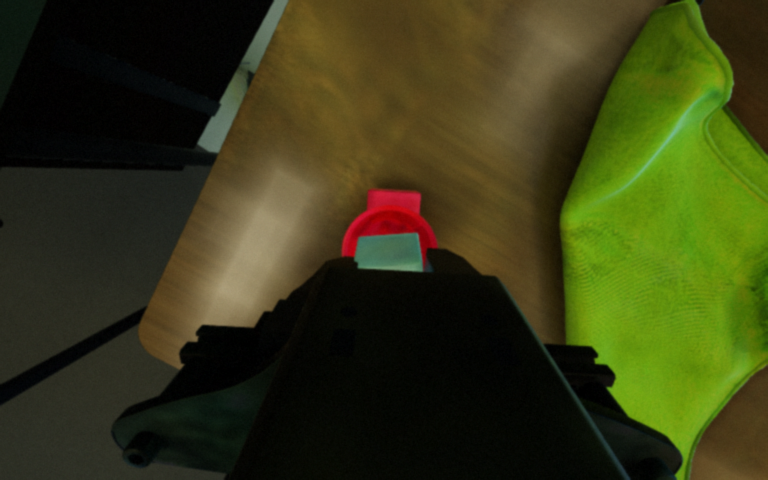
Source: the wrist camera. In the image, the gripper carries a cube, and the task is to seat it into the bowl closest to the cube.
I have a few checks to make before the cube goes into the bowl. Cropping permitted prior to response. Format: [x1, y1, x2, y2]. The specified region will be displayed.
[270, 130, 480, 340]
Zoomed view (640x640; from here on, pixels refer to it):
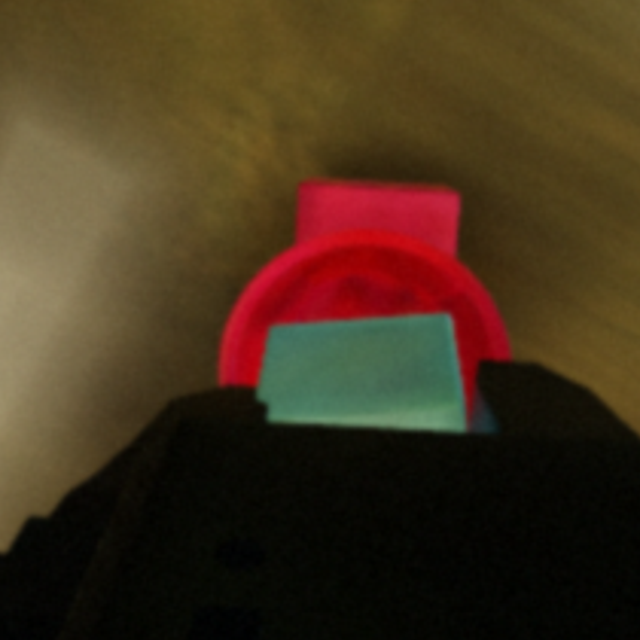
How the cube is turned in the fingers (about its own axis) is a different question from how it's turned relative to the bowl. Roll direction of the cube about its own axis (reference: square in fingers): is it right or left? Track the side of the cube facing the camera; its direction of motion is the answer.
left
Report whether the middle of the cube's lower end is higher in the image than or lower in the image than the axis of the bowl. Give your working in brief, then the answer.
Leading end at (366, 396), bowl at (364, 376)
Gap along the axis ≈ 29.9 mm
Pushed straight in, it lands at (365, 349)
Its miss has a component of 26.4 px up in the image
Scale that way ≈ 6.1 px/mm
Offset = 26.4 / 6.1 = 4.3 mm
So: higher
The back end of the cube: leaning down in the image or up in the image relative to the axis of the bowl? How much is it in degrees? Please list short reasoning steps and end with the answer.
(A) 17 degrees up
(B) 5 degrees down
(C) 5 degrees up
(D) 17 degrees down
Leading end at (366, 396)
10 mm back along its center line: (366, 438)
If it were straight, that would be at (366, 417)
The difference has a component of 22.7 px down in the image
At about 7.95 px/mm, that's 22.7 / 7.95 = 2.9 mm
Its back end leans asin(2.9 / 10) = 17° that way, so its leading end points up in the image
So: D
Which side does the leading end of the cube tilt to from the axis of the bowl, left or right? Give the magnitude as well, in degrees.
0 degrees
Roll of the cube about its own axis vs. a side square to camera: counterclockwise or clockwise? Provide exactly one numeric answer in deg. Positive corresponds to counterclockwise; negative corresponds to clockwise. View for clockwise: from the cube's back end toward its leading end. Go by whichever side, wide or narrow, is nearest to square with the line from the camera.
+5
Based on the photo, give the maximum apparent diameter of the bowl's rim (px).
264
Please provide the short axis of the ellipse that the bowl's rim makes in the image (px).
255
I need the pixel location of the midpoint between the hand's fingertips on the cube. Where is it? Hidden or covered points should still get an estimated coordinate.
(367, 461)
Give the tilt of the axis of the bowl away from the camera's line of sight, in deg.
13
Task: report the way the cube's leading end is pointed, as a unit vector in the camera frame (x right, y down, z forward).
[0.02, -0.46, 0.89]
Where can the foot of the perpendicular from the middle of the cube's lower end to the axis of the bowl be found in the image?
(365, 428)
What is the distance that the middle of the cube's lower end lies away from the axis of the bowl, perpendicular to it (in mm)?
4.3
